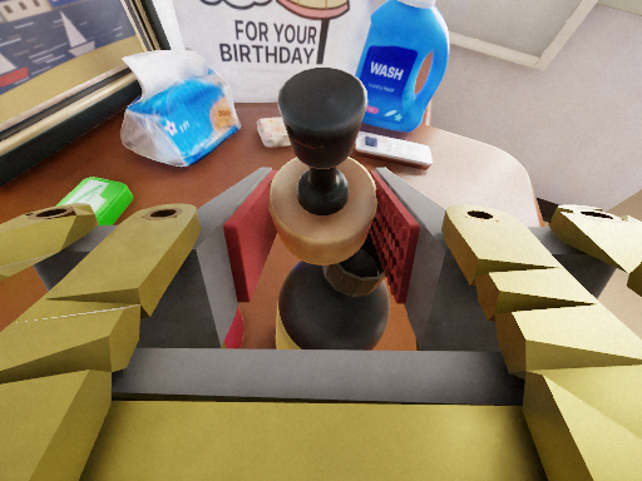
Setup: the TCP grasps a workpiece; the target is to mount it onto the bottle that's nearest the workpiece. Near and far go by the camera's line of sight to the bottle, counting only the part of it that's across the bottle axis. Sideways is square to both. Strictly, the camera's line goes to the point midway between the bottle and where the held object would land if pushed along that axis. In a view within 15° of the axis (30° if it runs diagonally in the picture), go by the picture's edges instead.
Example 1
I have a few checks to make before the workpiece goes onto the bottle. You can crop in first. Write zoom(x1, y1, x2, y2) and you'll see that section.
zoom(110, 0, 490, 380)
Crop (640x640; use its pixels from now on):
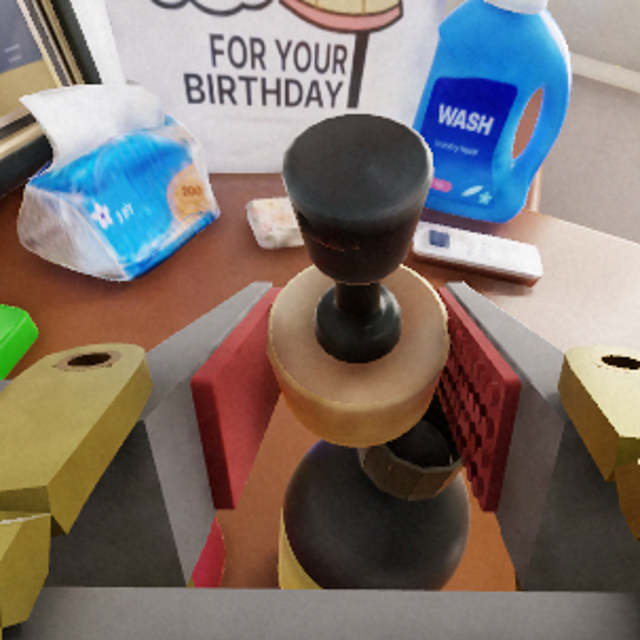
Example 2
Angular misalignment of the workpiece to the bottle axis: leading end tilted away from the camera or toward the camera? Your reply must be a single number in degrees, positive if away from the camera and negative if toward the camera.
14
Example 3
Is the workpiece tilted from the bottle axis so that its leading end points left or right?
right
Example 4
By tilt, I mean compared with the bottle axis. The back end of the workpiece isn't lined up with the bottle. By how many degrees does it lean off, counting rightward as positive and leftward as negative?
-5°
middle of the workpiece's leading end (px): [358, 376]
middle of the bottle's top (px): [423, 421]
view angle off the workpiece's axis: 28°
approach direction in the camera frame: [-0.16, 0.57, 0.81]
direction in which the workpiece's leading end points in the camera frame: [0.01, 0.40, 0.92]
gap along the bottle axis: 15.1 mm
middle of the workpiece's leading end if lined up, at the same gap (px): [440, 389]
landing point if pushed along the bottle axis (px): [349, 410]
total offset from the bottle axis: 21.0 mm
